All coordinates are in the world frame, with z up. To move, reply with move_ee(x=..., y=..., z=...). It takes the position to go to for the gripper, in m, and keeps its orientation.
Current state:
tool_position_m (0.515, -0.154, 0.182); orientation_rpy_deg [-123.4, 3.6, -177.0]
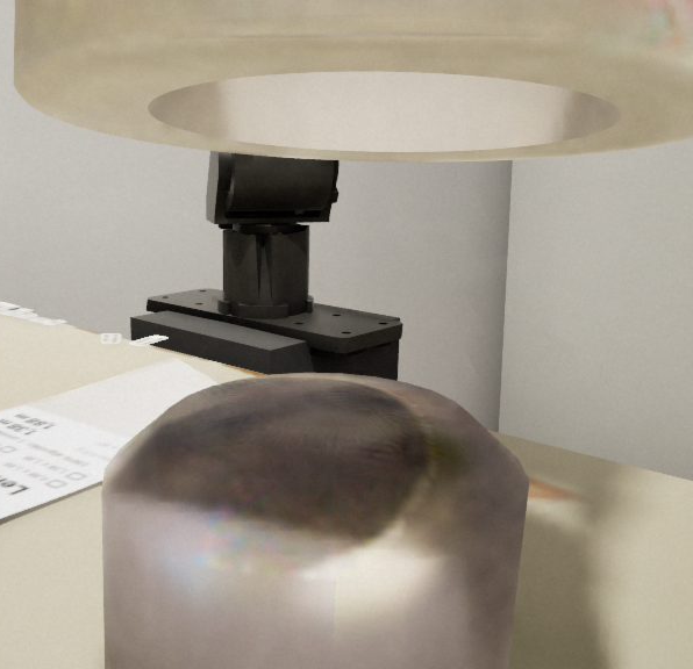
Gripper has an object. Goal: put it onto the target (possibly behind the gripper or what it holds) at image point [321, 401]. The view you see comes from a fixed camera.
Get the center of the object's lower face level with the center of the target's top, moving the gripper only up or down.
move_ee(x=0.515, y=-0.154, z=0.135)
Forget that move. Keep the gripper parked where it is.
move_ee(x=0.515, y=-0.154, z=0.182)
